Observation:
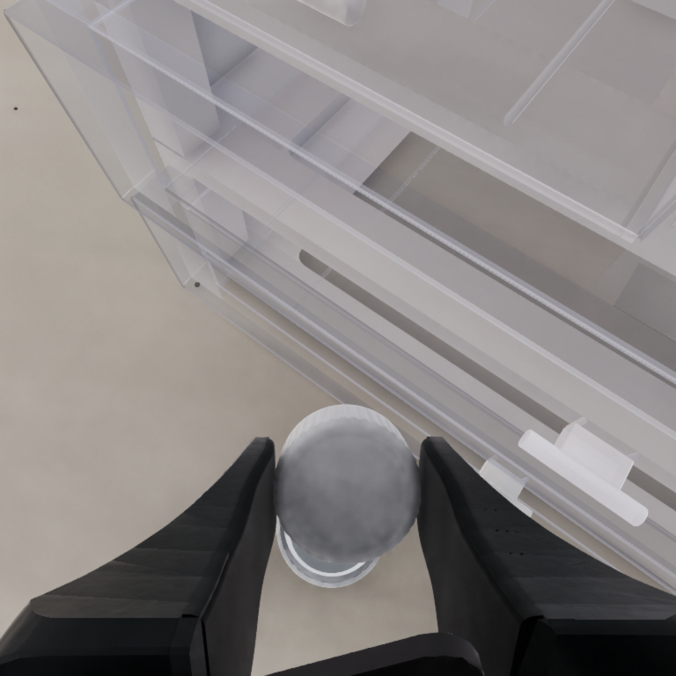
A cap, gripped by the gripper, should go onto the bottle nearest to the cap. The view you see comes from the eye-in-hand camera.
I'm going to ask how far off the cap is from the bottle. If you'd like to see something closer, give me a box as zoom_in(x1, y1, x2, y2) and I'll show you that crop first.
zoom_in(250, 296, 630, 676)
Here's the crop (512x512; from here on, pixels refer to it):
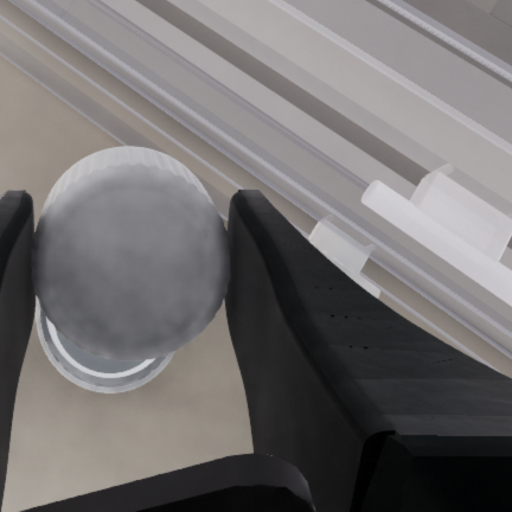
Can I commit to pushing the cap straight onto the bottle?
Not yet. Tilt the cap's upper end 27° toward the top of the picture, pivoting on its bottom. Shift the cap 3.3 mm left and 13.1 mm toward the bottom of the picture. Then guide it straight on.
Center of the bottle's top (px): (110, 305)
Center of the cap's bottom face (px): (128, 232)
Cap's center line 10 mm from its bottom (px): (129, 249)
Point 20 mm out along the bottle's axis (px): (111, 300)
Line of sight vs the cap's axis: 18°
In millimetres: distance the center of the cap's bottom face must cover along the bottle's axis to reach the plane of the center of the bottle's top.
Hard to tell when looking along the axis: probably 7 to 23 mm. A look from the side would help.
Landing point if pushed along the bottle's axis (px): (125, 243)
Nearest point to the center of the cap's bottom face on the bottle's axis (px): (111, 301)
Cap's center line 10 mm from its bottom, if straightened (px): (129, 224)
